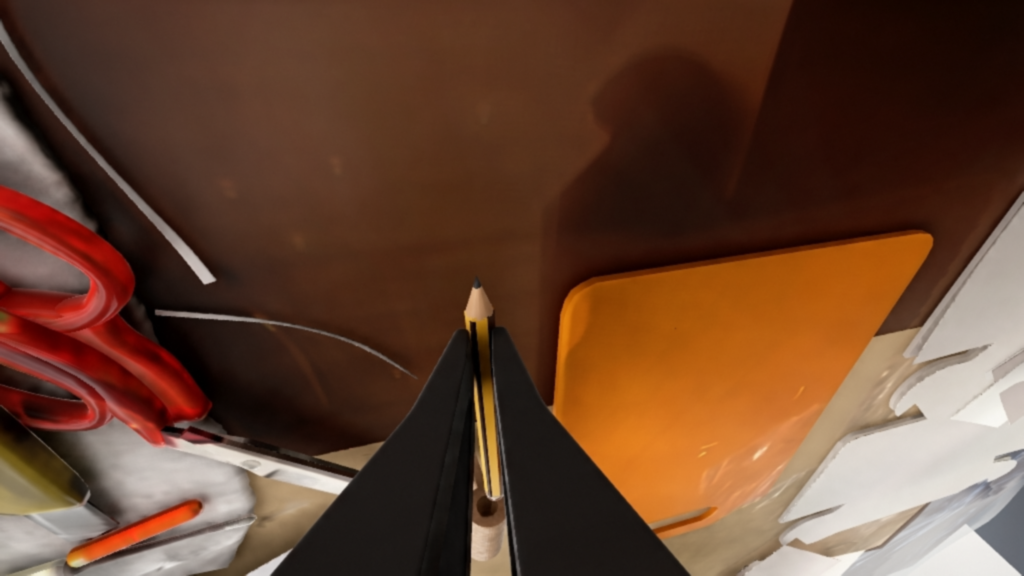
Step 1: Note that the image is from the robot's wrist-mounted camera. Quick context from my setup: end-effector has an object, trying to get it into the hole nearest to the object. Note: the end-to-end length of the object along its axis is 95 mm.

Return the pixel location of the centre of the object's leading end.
(495, 493)
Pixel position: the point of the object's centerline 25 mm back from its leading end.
(491, 454)
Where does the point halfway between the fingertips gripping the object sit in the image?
(482, 343)
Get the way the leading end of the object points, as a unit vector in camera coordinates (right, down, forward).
[0.02, 0.78, 0.62]
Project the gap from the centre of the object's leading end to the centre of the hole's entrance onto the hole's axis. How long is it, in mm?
8.6 mm
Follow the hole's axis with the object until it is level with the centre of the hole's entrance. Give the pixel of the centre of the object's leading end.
(493, 506)
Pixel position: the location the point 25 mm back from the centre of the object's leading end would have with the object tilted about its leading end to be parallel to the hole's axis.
(501, 449)
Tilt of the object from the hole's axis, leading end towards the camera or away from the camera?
Away
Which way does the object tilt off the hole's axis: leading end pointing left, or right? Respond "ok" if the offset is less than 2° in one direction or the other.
Right
